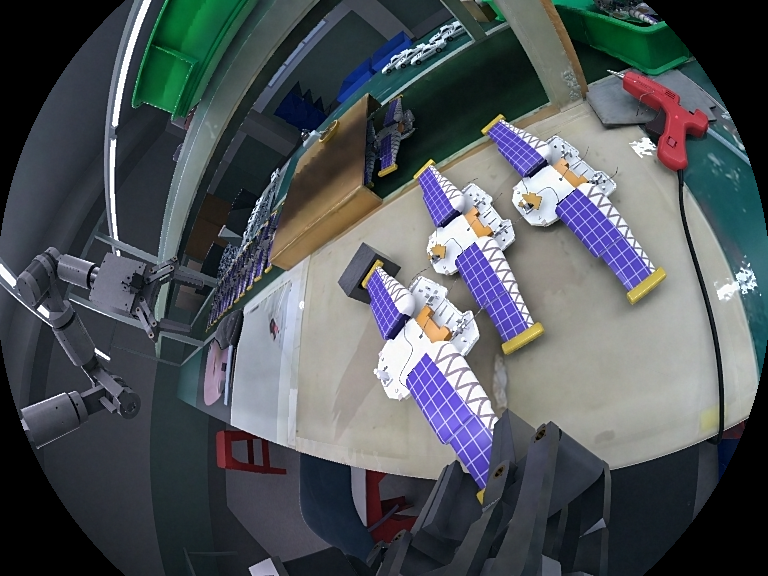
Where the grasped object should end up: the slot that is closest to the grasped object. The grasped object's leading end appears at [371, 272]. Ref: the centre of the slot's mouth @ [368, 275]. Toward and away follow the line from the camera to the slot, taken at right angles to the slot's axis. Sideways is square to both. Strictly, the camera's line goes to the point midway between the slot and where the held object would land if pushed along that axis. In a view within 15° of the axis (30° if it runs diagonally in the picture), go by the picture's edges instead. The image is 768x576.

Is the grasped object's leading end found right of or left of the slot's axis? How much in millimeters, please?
5.4 mm right
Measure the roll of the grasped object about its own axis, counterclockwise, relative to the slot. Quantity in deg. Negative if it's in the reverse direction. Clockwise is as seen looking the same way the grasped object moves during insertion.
+1
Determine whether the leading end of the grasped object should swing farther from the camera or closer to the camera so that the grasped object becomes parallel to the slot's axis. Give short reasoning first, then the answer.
Leading end at [371, 272]
50 mm back along its center line: [381, 288]
If it were straight, that would be at [389, 291]
The difference has a component of 6.6 px closer to the camera
At about 0.62 px/mm, that's 6.6 / 0.62 = 10.6 mm
Its back end leans asin(10.6 / 50) = 12° that way, so its leading end points farther from the camera
Answer: closer
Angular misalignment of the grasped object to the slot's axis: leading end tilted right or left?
right
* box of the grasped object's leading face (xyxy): [360, 258, 382, 286]
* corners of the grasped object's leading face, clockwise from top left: [377, 258], [382, 261], [365, 286], [360, 283]
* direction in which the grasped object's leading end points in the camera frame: [-0.29, -0.43, 0.86]
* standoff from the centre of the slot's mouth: 1.8 mm
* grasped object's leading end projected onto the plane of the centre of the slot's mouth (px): [370, 272]
